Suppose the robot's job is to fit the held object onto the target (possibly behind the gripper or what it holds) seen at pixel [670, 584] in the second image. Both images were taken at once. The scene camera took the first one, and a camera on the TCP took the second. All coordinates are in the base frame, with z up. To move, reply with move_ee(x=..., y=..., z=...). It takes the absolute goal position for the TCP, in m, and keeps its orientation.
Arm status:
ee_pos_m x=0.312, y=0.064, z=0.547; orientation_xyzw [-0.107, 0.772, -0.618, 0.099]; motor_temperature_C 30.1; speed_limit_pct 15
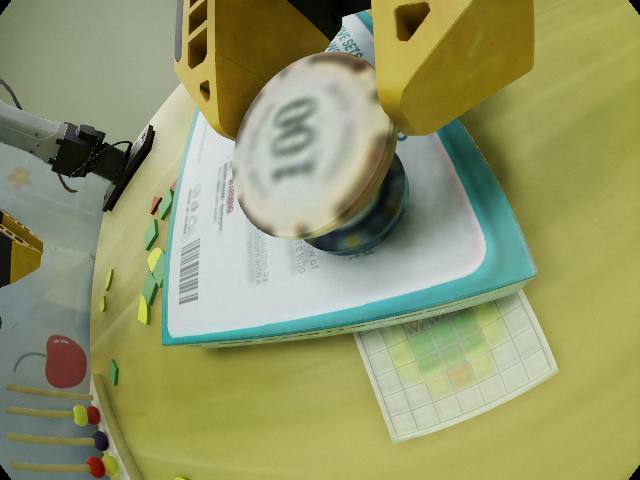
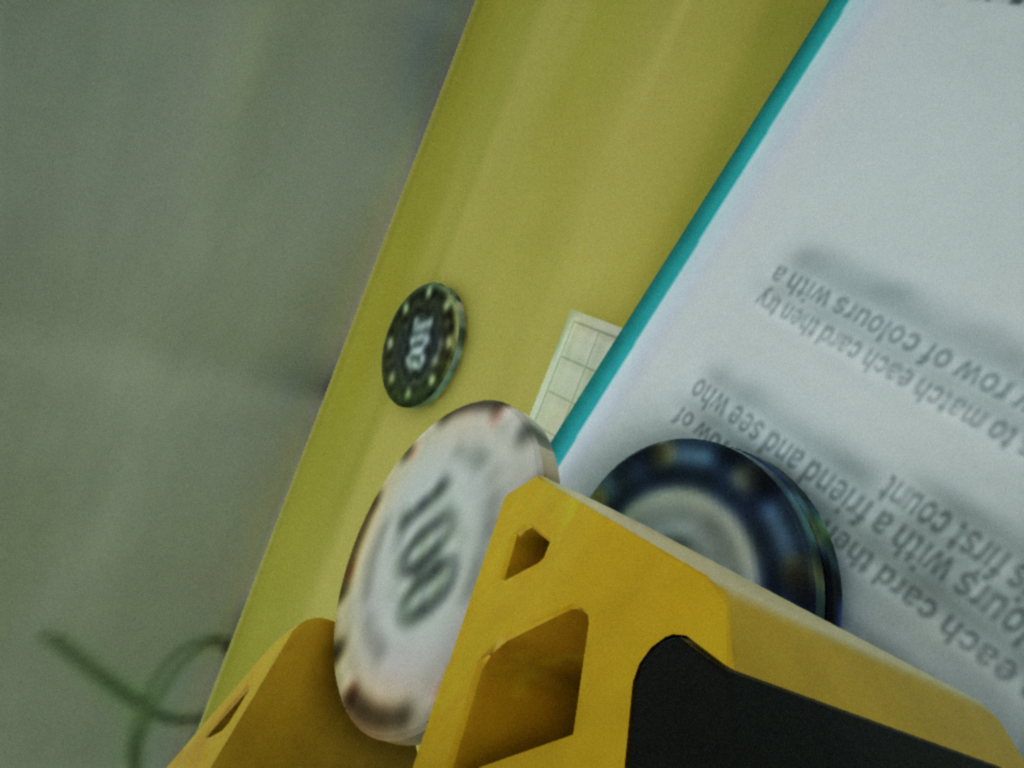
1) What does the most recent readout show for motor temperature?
30.1 C

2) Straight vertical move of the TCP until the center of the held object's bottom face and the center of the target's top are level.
move_ee(x=0.312, y=0.064, z=0.516)
